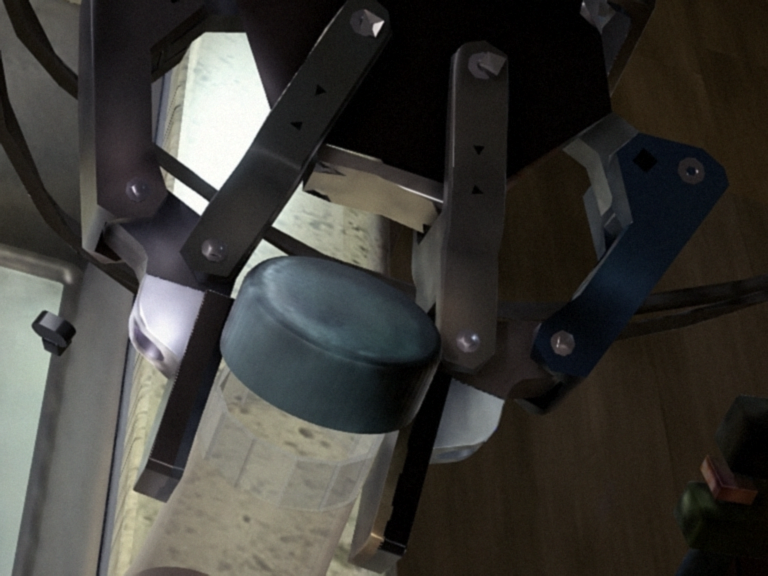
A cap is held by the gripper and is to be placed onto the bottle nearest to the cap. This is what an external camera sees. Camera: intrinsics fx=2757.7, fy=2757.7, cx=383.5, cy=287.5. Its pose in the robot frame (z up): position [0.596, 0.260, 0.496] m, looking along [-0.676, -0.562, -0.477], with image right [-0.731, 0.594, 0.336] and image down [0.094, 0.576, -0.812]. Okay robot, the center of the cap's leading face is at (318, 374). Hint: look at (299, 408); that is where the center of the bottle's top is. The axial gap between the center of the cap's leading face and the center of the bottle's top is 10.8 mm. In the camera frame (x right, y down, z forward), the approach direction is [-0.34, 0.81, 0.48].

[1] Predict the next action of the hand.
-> Tilt the cap's upper end 4.0 degrees towards the camera, pivoting on its lower end. Shift the cap 1.0 mm left and 3.3 mm away from the camera. Then slide it straight on.
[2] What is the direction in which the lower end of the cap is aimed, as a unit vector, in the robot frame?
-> [0.05, 0.05, -1.00]
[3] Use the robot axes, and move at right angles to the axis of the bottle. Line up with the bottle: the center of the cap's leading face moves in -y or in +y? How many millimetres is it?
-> -y, 2.9 mm
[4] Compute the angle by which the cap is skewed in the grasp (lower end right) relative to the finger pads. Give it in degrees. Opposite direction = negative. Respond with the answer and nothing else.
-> -0.4
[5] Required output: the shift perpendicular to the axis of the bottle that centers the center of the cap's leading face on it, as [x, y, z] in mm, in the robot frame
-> [-1.8, -2.9, 0.0]
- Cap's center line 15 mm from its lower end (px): (345, 309)
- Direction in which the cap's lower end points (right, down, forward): [-0.35, 0.84, 0.41]
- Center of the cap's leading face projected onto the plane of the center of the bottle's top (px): (300, 419)
